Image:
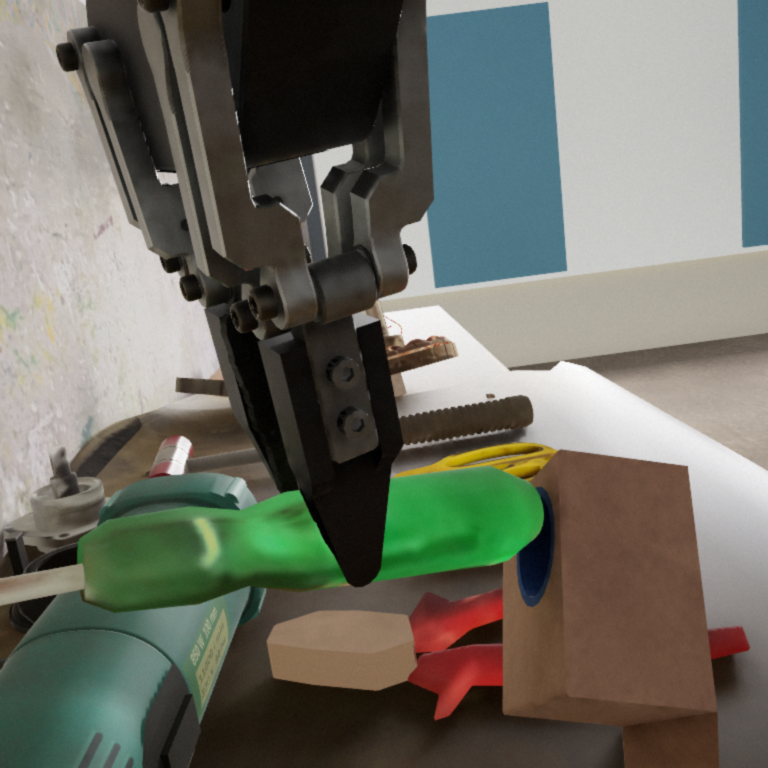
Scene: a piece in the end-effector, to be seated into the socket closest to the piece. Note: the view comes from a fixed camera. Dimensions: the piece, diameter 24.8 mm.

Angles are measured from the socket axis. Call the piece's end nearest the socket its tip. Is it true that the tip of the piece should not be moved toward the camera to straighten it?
No
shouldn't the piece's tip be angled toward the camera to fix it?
yes
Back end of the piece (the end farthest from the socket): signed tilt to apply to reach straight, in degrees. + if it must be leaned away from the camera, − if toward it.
22°
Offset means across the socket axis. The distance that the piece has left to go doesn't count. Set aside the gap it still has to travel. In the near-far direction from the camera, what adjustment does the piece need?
Move it farther from the camera.
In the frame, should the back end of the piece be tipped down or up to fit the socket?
up
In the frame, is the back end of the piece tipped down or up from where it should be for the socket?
down
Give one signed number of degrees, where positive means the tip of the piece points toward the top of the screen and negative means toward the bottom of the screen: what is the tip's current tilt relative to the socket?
13
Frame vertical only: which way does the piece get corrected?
Toward the bottom
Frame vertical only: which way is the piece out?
Toward the top
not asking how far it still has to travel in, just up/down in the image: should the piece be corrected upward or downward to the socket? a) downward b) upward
a
